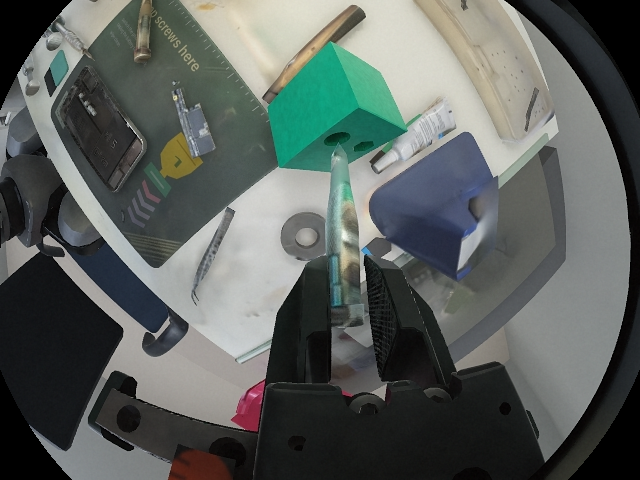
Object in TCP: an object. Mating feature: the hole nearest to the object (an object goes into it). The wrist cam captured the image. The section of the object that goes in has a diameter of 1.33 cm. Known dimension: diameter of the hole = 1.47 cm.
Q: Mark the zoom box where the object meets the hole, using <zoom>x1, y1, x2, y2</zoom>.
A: <zoom>290, 80, 430, 220</zoom>
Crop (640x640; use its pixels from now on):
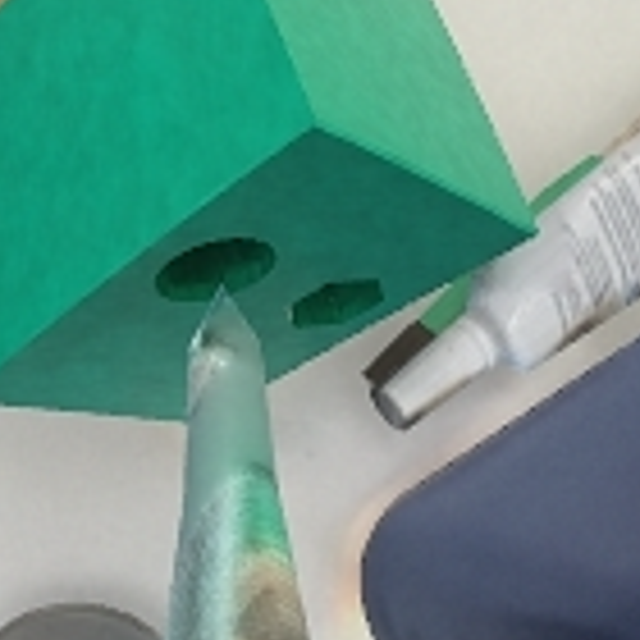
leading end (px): [221, 284]
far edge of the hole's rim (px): [223, 297]
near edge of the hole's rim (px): [206, 242]
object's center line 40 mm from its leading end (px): [235, 612]
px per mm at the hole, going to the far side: 3.8
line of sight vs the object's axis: 54.1°
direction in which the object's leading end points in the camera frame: [-0.01, -0.98, 0.22]
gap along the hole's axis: 2.9 mm
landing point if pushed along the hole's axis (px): [215, 263]
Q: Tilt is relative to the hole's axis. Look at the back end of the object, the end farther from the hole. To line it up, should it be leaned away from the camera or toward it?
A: Away
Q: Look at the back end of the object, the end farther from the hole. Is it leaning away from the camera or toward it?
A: Toward it
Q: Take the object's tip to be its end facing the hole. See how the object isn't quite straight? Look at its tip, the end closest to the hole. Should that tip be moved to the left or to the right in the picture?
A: Left
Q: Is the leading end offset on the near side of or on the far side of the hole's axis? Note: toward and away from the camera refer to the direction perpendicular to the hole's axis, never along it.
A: near side
